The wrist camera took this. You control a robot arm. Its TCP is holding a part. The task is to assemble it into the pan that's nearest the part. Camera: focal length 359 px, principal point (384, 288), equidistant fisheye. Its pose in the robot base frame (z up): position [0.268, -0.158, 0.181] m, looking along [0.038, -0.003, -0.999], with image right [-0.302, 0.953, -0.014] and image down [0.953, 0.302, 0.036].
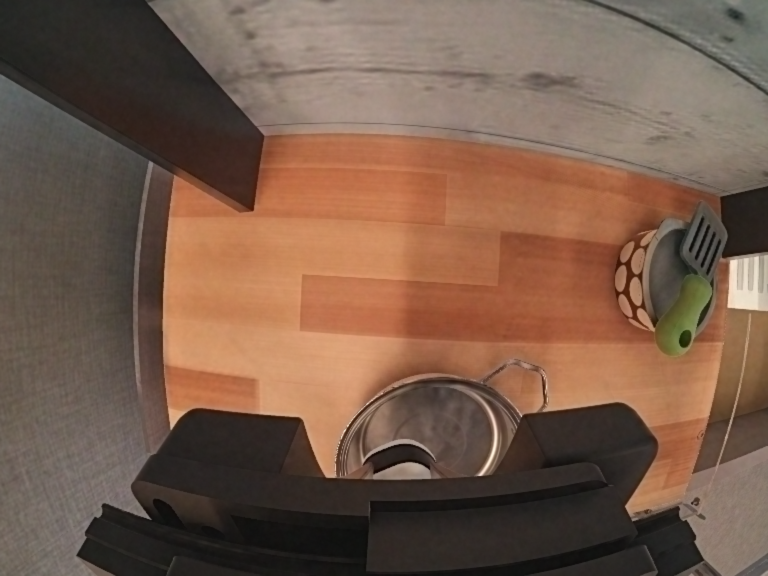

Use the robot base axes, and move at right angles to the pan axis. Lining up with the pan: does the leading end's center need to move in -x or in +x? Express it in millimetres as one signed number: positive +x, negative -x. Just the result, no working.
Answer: -3.0
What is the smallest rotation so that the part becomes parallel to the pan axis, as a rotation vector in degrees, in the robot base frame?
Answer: [-1, 3, 0]
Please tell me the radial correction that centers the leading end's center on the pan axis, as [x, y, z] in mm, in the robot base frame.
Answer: [-3.0, 17.9, 0.0]
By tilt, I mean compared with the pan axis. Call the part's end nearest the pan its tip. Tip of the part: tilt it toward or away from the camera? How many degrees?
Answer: Toward, 3°
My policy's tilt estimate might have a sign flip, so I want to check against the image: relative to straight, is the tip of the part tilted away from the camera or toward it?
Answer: The tip is tilted away from the camera.
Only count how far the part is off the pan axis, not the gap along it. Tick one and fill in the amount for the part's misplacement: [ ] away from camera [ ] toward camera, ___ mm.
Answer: Toward camera, 5.2 mm
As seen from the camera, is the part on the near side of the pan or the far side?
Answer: near
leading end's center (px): (399, 469)
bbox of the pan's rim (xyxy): [336, 379, 529, 542]
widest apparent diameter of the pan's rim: 195 px
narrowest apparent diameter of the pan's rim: 160 px
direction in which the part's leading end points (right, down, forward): [0.01, 0.02, 1.00]
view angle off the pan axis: 32°
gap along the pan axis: 2.0 mm
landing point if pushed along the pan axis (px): (399, 467)
